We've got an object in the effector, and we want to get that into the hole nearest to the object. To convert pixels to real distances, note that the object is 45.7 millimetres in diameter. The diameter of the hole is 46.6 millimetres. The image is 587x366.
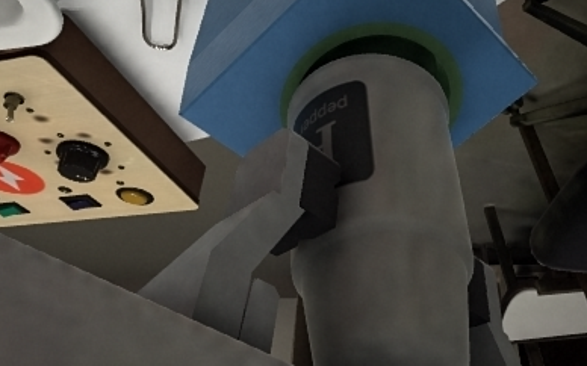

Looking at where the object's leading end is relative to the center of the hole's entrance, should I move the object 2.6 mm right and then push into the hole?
No. Tilt the object's back end 8° right and 4° to the near side, pivoting on its leading end. Then make that move, and guide it straight in.
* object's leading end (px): [367, 118]
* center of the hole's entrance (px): [373, 105]
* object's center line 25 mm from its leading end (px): [374, 184]
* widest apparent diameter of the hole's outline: 159 px
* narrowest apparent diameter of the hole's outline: 129 px
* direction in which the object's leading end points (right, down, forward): [-0.02, -0.59, 0.81]
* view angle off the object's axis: 42°
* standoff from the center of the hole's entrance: 5.1 mm
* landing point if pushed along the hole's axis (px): [364, 107]
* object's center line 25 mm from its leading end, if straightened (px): [385, 176]
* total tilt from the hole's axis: 9°
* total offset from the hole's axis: 2.6 mm
